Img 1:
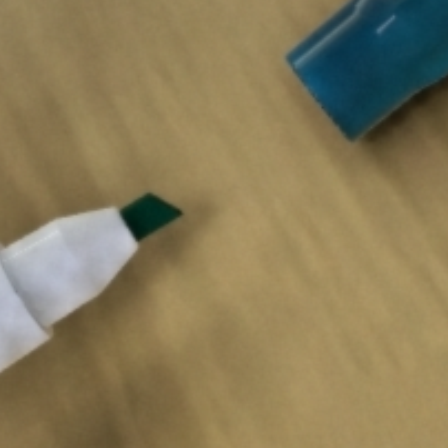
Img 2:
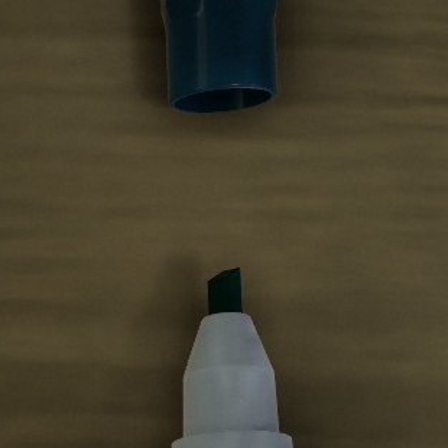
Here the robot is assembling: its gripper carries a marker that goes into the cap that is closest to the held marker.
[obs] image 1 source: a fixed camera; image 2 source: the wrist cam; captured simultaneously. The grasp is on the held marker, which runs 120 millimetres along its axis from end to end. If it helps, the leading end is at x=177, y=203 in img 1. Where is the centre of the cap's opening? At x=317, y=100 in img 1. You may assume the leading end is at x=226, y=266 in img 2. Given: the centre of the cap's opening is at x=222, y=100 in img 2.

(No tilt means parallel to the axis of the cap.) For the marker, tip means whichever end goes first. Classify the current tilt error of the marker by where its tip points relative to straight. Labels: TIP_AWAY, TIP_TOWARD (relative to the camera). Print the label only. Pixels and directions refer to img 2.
TIP_AWAY

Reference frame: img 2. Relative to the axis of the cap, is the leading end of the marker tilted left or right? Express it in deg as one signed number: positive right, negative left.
0

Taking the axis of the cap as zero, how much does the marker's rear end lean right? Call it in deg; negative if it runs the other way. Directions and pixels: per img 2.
0

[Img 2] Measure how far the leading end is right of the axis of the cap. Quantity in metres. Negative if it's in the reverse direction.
-0.0003

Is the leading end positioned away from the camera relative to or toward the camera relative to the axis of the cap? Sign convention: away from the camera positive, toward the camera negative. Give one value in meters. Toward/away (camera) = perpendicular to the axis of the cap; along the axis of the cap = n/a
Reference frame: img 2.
-0.0016
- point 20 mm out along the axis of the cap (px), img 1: x=199, y=198
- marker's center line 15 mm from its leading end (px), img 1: x=84, y=259
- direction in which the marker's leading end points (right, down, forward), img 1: [0.85, -0.49, -0.17]
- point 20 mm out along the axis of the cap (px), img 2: x=228, y=248
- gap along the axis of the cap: 0.0227 m
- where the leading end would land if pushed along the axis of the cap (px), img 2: x=220, y=98
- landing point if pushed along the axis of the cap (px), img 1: x=311, y=92

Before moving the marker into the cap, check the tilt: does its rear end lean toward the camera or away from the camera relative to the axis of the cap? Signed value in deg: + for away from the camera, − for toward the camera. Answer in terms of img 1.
-8

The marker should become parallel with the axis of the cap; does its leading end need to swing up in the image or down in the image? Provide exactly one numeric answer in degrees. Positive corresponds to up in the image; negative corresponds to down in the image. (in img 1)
9
